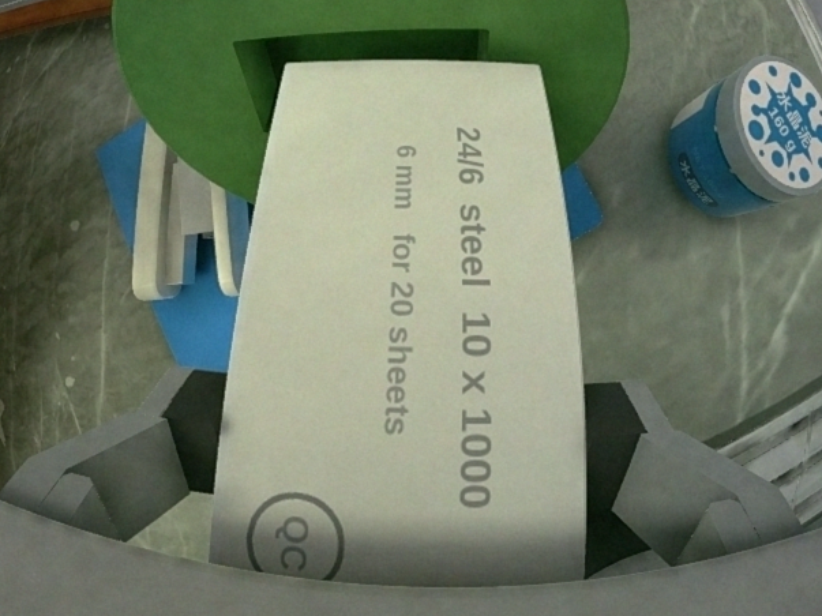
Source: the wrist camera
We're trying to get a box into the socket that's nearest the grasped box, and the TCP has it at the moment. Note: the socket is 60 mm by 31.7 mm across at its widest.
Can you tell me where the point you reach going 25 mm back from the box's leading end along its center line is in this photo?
[411, 187]
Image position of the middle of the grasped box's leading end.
[412, 103]
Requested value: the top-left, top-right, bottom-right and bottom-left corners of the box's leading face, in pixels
[285, 62], [540, 63], [519, 143], [307, 140]
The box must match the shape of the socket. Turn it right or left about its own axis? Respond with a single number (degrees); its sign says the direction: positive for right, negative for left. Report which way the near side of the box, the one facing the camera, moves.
-2
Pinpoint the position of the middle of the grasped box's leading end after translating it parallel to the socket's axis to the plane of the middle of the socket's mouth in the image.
[413, 97]
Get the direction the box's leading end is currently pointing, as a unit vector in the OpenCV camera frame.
[0.06, -0.90, 0.44]
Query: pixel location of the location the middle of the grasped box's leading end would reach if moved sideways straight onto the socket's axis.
[362, 89]
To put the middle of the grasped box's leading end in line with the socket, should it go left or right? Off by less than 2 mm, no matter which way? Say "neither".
Left
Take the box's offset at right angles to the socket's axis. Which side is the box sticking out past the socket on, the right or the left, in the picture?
right
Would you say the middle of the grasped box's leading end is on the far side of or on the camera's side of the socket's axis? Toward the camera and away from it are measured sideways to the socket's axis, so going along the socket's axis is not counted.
Far side
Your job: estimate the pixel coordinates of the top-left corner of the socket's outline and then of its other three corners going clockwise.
[231, 41], [489, 29], [481, 128], [263, 132]
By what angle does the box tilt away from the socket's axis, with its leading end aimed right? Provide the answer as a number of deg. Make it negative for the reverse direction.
-1
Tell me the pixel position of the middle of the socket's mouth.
[363, 83]
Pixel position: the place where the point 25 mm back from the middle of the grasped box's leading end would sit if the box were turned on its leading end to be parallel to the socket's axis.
[411, 180]
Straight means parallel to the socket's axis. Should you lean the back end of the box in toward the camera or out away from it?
toward
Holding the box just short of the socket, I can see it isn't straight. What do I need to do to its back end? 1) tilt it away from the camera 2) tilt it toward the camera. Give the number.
2
